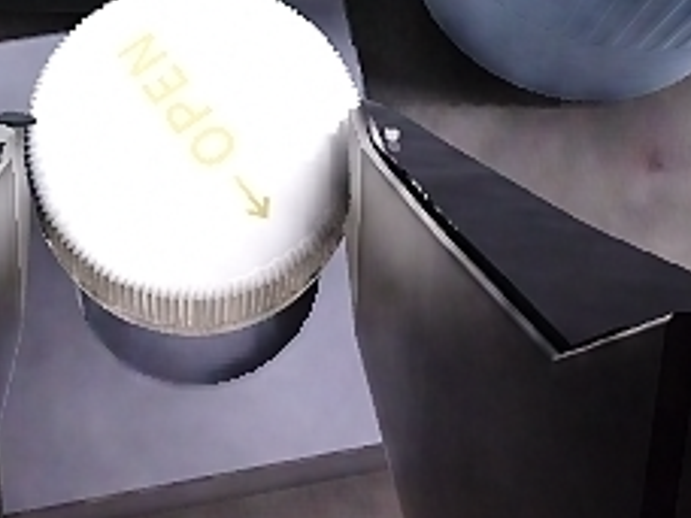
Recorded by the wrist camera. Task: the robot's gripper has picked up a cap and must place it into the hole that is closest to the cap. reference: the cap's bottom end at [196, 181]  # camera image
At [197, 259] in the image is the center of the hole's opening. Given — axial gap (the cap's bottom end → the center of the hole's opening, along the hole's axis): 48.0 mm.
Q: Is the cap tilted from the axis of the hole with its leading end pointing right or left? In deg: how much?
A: Left, 1°
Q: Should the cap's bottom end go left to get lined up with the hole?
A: Yes
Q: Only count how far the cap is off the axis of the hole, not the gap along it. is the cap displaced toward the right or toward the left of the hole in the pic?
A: toward the right
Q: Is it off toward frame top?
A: No
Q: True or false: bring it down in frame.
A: False
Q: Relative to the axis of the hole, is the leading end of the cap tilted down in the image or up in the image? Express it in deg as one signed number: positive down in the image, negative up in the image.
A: 0
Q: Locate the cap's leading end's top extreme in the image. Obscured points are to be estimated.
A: [200, 38]
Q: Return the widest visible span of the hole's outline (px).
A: 249 px
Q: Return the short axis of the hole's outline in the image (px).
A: 241 px
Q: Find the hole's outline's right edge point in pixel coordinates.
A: [321, 260]
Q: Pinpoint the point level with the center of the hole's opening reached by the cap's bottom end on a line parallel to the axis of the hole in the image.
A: [207, 292]
